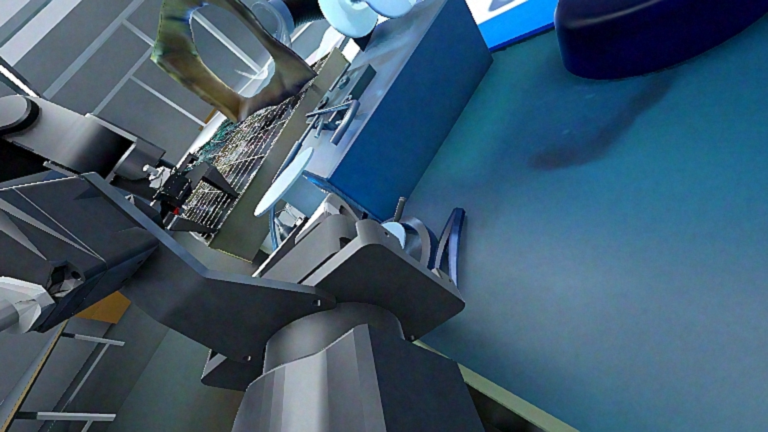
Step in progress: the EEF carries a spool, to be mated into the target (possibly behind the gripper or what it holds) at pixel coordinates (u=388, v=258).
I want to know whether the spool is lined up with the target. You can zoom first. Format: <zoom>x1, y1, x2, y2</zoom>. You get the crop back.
<zoom>230, 150, 440, 360</zoom>
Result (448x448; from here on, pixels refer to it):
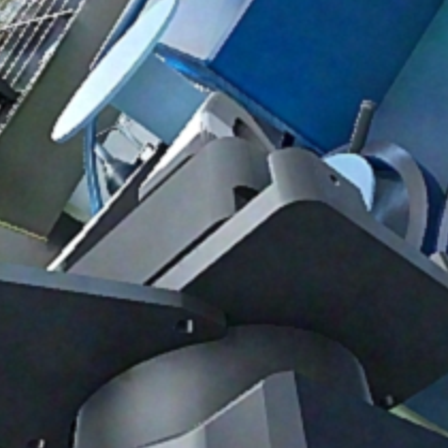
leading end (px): (315,217)
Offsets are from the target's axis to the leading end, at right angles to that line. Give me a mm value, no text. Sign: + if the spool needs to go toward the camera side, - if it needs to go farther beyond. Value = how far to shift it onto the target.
5.8
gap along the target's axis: 7.6 mm
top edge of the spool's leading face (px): (359,156)
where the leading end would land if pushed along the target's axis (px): (328,225)
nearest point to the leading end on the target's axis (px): (324,223)
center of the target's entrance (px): (337,232)
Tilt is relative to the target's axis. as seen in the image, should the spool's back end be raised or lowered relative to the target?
it should be lowered.
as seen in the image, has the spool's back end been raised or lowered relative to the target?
it's been raised.
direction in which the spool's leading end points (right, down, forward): [0.67, 0.58, 0.46]
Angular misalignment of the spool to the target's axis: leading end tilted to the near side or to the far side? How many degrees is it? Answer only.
9° to the near side
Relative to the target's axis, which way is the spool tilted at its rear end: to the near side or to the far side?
far side
